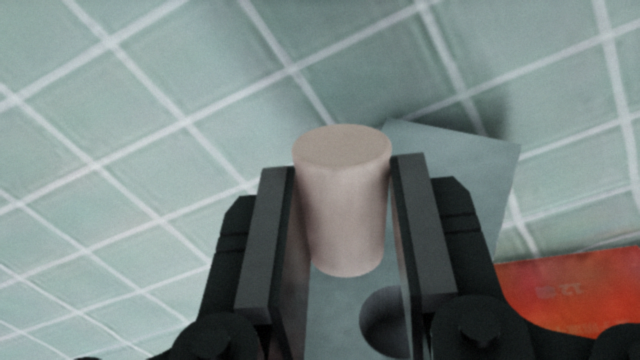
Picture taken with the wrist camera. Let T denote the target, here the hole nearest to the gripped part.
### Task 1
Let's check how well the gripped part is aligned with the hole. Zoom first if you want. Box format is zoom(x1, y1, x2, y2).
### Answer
zoom(160, 30, 490, 360)
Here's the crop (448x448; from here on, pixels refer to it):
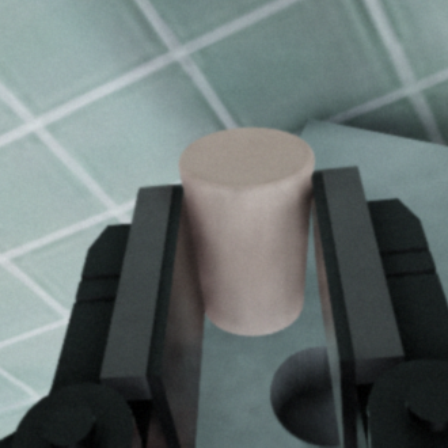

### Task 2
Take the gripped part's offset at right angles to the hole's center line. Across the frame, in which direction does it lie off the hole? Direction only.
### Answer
left

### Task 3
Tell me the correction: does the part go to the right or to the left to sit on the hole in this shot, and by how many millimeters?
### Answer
To the right, 12.5 millimeters
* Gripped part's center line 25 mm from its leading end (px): (246, 167)
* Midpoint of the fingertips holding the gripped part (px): (254, 255)
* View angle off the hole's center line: 30.2°

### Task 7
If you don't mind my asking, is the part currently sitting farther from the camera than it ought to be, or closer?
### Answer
closer

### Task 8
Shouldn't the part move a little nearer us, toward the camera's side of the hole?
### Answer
No
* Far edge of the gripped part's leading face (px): (255, 274)
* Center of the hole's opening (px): (326, 393)
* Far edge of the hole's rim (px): (324, 346)
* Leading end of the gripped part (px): (253, 304)
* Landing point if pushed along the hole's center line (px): (260, 404)

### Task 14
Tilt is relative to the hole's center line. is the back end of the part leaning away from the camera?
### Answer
yes

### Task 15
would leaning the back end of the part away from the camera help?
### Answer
no
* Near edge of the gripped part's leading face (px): (251, 338)
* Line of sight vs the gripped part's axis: 51.3°
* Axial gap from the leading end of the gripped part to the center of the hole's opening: 31.5 mm

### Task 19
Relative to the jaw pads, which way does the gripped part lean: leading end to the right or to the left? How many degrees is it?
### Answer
Left, 3.7°
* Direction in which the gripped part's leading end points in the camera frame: [0.06, 0.86, 0.51]
